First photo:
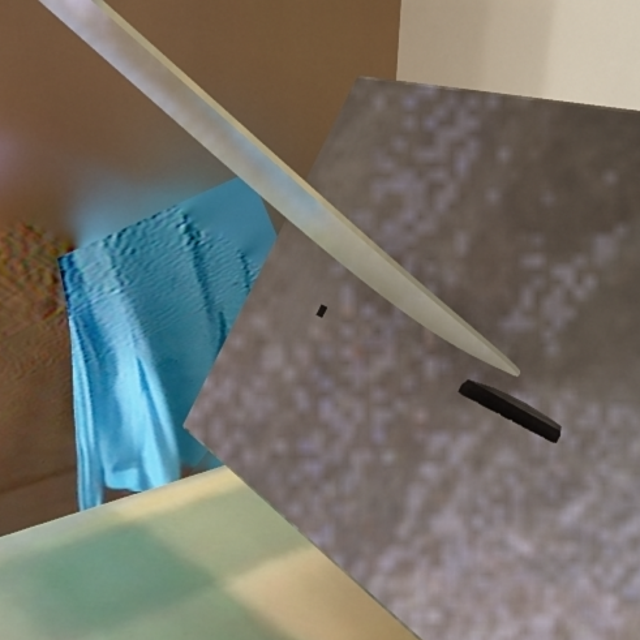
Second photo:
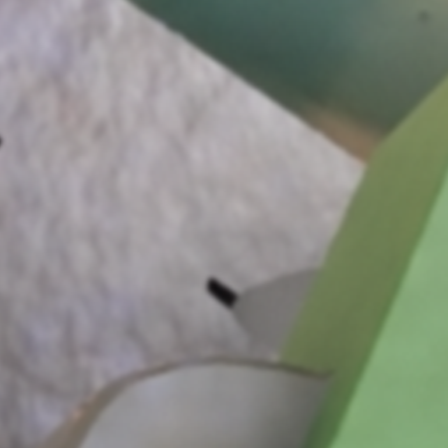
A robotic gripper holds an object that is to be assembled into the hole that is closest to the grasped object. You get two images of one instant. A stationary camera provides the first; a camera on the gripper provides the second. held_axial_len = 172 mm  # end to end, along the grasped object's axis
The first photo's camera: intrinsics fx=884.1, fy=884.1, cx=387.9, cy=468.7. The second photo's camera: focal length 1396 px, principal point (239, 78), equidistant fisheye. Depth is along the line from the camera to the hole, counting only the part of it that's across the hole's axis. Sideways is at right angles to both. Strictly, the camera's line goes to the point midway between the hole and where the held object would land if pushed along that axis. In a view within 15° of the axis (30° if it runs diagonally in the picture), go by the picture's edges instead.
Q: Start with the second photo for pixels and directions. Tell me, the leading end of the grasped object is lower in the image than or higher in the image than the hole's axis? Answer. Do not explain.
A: Lower
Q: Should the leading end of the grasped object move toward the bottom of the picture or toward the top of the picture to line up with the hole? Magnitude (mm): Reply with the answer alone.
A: Up, 3.2 mm
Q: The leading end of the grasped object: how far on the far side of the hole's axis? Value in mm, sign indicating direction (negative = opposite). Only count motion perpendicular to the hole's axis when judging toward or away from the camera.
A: -1.8
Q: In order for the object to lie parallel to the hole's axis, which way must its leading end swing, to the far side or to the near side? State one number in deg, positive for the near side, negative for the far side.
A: +5
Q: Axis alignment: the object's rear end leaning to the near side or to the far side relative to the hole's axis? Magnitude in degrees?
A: Near side, 5°
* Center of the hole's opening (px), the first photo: (508, 407)
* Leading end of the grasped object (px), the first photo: (498, 366)
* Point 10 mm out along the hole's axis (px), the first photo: (451, 375)
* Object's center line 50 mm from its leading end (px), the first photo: (114, 76)
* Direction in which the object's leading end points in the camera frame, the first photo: [0.61, 0.31, 0.73]
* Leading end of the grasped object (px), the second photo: (264, 343)
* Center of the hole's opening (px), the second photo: (258, 318)
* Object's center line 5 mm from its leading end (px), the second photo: (276, 338)
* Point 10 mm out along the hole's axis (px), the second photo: (287, 305)
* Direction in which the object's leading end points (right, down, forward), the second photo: [-0.26, 0.30, 0.92]
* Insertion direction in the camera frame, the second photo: [-0.34, 0.32, 0.89]
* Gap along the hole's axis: 3.1 mm
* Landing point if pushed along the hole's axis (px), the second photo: (256, 346)
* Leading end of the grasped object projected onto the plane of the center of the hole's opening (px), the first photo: (514, 375)
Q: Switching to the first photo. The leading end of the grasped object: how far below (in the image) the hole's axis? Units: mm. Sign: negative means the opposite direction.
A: -3.3
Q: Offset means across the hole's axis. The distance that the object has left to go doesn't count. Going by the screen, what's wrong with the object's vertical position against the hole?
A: It's high
